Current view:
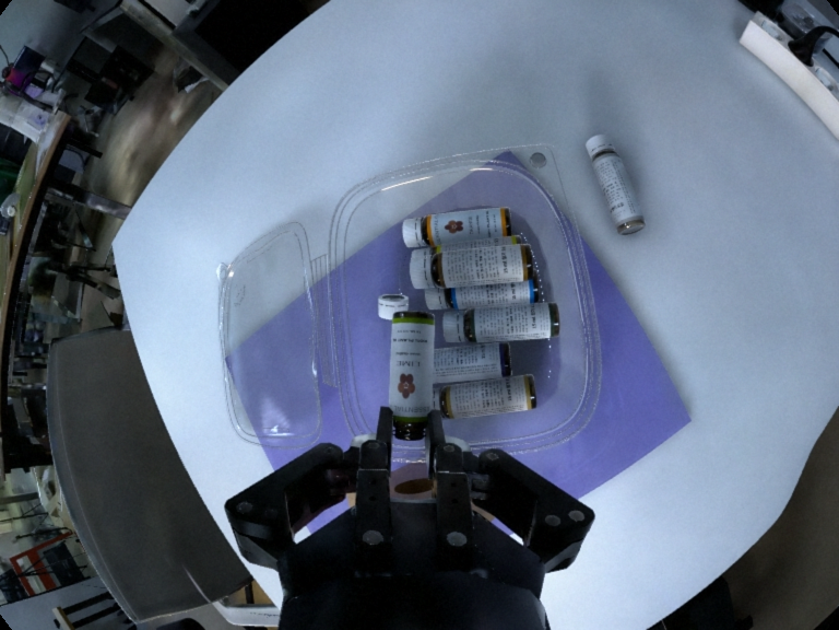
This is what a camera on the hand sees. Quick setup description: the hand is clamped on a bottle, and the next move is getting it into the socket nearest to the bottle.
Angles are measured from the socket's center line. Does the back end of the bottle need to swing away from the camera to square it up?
Yes
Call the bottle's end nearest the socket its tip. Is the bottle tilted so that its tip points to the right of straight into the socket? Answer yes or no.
no
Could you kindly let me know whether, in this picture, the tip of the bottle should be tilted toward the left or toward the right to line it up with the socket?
The tip should be tilted toward the right.
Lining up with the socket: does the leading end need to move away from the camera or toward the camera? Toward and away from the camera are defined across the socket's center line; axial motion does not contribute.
away
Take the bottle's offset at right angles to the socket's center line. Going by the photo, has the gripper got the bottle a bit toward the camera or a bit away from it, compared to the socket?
A bit toward the camera, 4 mm.
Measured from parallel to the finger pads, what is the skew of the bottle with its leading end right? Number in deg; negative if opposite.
0.3
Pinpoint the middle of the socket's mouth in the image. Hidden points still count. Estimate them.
(417, 485)
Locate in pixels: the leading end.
(409, 437)
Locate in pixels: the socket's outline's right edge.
(440, 481)
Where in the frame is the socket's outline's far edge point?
(416, 479)
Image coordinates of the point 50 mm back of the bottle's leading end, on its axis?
(412, 348)
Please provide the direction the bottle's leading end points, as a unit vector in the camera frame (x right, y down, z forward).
[-0.04, 0.99, -0.12]
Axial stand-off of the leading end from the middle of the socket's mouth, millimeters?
31 mm
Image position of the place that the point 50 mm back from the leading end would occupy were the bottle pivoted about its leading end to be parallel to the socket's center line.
(395, 350)
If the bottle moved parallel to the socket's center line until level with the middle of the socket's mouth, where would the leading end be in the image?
(417, 487)
